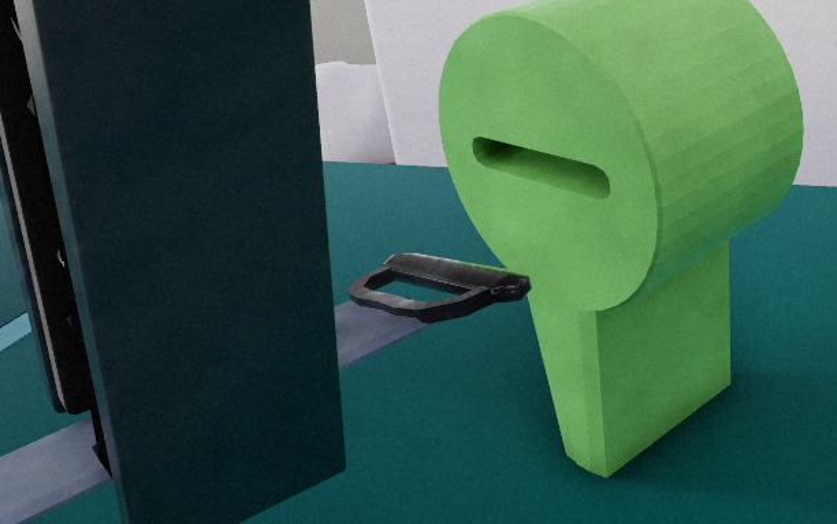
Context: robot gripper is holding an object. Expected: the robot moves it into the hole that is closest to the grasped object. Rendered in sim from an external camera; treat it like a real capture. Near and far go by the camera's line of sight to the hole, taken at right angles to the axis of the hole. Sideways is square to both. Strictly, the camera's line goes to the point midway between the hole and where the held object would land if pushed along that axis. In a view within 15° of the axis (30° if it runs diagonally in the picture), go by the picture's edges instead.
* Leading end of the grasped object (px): (466, 268)
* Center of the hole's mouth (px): (536, 166)
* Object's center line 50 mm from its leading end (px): (39, 476)
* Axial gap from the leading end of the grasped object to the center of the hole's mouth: 24.7 mm
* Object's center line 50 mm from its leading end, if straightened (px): (46, 490)
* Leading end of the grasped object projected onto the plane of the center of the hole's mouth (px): (609, 192)

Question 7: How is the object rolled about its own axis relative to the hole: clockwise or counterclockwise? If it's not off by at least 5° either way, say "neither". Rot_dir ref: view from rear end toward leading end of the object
Counterclockwise

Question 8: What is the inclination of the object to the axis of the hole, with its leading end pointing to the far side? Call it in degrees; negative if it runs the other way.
-1

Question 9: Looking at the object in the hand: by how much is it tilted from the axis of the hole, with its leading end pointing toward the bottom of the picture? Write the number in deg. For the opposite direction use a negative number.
+2

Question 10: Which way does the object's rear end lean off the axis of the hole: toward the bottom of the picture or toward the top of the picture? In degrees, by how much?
Up, 2°

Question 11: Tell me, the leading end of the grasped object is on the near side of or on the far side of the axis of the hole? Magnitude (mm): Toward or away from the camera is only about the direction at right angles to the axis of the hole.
Near side, 11.8 mm

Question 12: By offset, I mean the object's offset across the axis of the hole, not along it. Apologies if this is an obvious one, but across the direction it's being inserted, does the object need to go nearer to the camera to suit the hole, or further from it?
further

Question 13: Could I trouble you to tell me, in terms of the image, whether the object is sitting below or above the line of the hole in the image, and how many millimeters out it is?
Below, 7.7 mm

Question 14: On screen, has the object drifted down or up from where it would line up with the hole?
Down
